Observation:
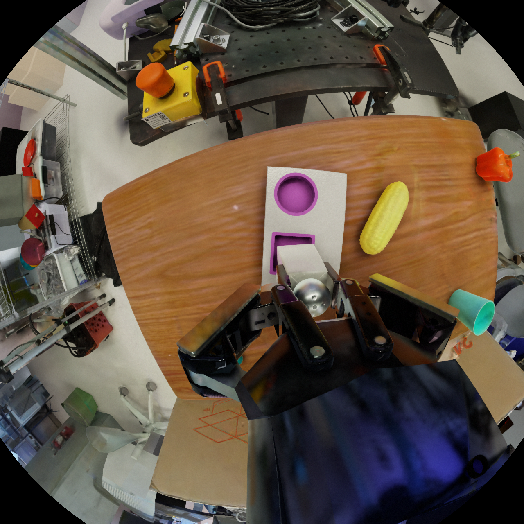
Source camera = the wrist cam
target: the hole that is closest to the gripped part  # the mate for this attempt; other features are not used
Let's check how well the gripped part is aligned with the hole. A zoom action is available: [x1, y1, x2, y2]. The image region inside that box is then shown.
[230, 210, 340, 320]
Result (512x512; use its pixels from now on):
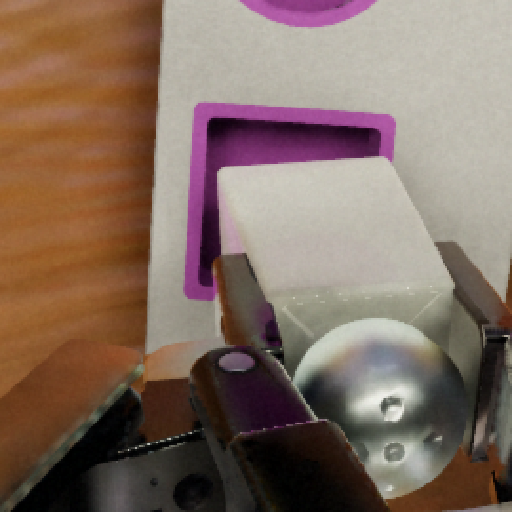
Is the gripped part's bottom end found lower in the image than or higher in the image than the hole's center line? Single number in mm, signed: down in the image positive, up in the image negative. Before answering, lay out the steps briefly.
Leading end at [305, 242], hole at [289, 208]
Gap along the axis ≈ 7.6 mm
Pushed straight in, it lands at [302, 234]
Its miss has a component of 26.6 px down in the image
Scale that way ≈ 4.69 px/mm
Offset = 26.6 / 4.69 = 5.7 mm
So: 5.7
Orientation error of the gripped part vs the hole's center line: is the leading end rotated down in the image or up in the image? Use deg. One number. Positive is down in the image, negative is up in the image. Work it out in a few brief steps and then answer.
Leading end at [305, 242]
50 mm back along its center line: [354, 355]
If it were straight, that would be at [331, 311]
The difference has a component of 45.6 px down in the image
At about 6.11 px/mm, that's 45.6 / 6.11 = 7.5 mm
Its back end leans asin(7.5 / 50) = 9° that way, so its leading end points up in the image
So: -9
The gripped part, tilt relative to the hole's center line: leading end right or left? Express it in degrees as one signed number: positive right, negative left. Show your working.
Leading end at [305, 242]
50 mm back along its center line: [354, 355]
If it were straight, that would be at [331, 311]
The difference has a component of 26.0 px right
At about 6.31 px/mm, that's 26.0 / 6.31 = 4.1 mm
Its back end leans asin(4.1 / 50) = 5° that way, so its leading end points left
So: -5
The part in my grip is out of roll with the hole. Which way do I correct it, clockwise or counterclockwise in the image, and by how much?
Clockwise, by 7°.
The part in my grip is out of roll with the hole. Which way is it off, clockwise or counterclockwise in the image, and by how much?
Counterclockwise, by 7°.
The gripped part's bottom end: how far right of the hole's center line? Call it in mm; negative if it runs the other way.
3.1
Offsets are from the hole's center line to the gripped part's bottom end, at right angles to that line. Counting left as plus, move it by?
3.1 mm
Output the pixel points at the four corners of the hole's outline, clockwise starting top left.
[207, 116], [381, 128], [365, 296], [197, 286]
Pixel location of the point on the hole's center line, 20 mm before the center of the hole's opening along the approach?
[295, 227]
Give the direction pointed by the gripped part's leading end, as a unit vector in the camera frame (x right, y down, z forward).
[-0.01, -0.36, 0.93]
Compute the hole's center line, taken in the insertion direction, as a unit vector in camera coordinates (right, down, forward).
[0.07, -0.21, 0.97]
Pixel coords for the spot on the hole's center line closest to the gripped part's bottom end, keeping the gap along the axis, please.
[291, 214]
